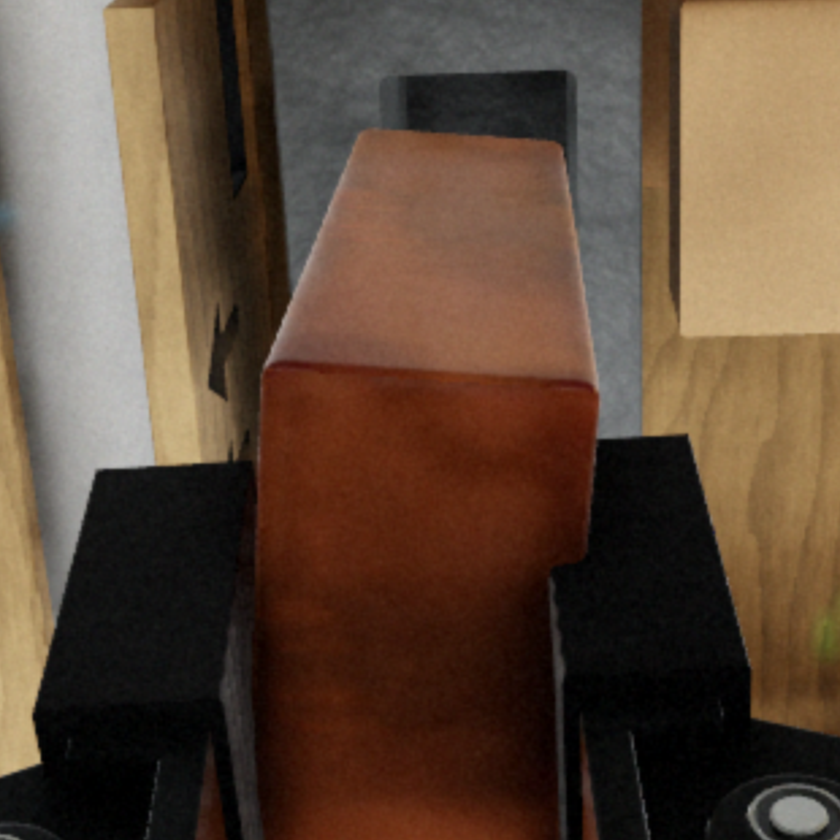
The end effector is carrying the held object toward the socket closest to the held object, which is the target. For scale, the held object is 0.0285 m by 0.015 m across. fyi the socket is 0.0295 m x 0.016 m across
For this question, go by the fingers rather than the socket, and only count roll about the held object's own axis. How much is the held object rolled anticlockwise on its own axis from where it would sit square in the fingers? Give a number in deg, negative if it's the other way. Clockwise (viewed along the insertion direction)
-7
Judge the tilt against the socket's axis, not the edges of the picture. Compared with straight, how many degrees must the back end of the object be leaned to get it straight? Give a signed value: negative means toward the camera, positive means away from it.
+4°
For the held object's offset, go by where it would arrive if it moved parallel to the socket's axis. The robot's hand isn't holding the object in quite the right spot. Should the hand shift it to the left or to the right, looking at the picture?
It should shift it to the right.
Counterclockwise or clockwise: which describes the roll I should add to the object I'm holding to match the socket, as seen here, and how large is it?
Counterclockwise, 6°.
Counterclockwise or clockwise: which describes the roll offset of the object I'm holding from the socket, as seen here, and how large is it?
Clockwise, 6°.
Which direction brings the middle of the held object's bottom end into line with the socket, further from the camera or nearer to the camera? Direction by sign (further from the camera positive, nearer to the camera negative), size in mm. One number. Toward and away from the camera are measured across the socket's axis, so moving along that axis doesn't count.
-0.4
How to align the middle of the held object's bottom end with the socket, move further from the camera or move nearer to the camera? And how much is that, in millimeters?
Nearer, 0.4 mm
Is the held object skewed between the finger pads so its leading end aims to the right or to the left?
Right
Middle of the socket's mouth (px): [483, 247]
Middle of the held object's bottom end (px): [449, 320]
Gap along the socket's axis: 17.8 mm
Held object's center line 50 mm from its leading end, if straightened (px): [421, 648]
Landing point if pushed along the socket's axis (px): [455, 249]
